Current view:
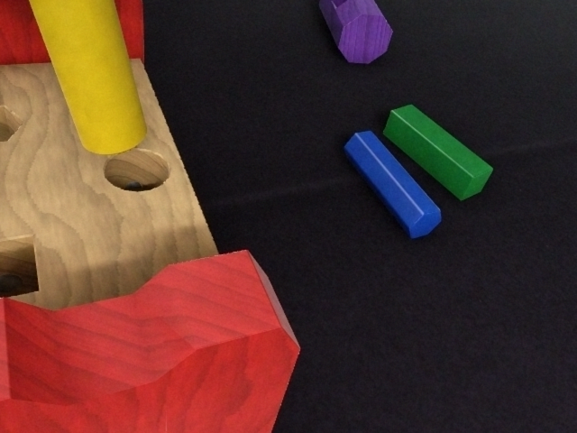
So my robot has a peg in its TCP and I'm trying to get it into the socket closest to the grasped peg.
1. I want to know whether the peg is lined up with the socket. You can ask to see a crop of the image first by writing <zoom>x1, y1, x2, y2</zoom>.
<zoom>0, 0, 310, 310</zoom>
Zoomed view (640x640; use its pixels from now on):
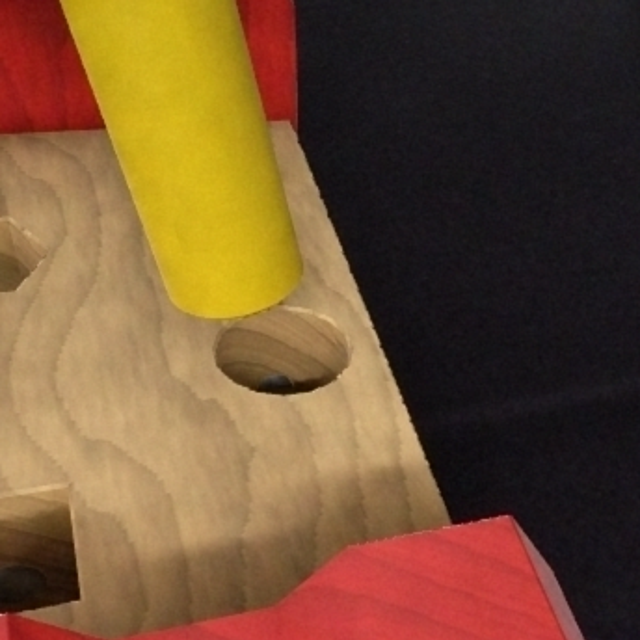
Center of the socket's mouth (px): [283, 348]
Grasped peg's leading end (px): [238, 283]
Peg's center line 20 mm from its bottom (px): [190, 129]
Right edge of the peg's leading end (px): [305, 272]
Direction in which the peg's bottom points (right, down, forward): [0.03, 0.71, 0.70]
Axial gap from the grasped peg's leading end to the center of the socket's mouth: 10 mm
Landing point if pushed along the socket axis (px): [243, 349]
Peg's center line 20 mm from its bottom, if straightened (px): [227, 131]
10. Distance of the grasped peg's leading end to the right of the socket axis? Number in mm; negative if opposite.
-5
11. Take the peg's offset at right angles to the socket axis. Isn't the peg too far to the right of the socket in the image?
No
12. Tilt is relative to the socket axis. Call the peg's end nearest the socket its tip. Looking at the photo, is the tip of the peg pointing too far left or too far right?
It's pointing too far right.
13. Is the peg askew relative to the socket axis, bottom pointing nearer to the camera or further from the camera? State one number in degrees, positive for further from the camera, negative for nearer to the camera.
-3.0
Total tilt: 11.2°
